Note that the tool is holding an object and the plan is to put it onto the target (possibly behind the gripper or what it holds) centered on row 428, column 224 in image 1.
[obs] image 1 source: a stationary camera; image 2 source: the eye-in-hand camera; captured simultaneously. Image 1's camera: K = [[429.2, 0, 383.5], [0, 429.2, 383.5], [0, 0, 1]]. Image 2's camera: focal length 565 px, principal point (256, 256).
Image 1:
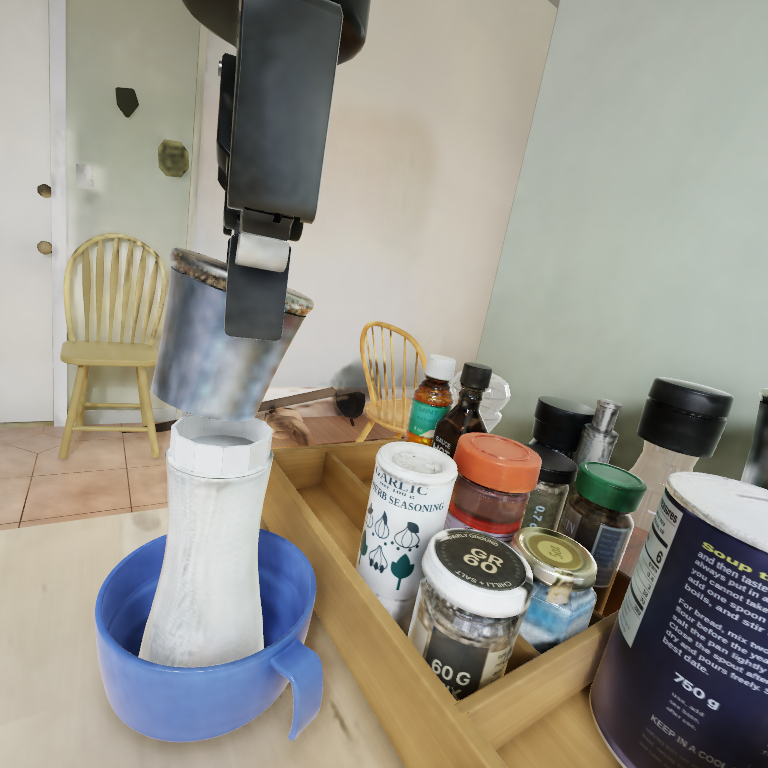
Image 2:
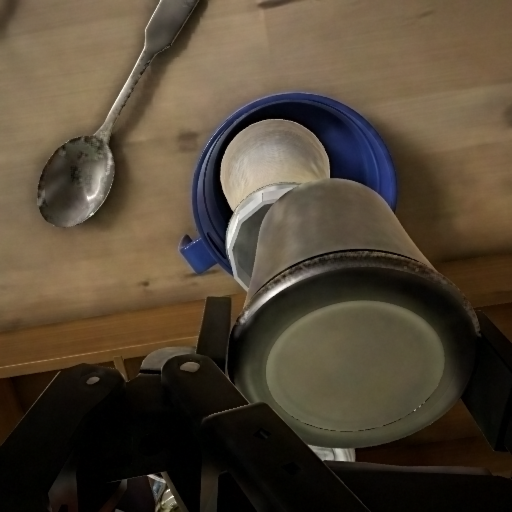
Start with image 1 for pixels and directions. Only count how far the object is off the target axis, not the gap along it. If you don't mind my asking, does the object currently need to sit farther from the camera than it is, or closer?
closer

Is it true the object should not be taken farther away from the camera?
Yes

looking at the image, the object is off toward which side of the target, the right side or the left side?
the left side

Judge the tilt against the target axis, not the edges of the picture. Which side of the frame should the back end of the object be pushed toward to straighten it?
Left

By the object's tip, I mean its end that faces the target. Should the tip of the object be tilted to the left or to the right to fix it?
The tip should be tilted to the right.

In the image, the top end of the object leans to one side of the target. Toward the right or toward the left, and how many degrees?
Toward the right, 12.3°
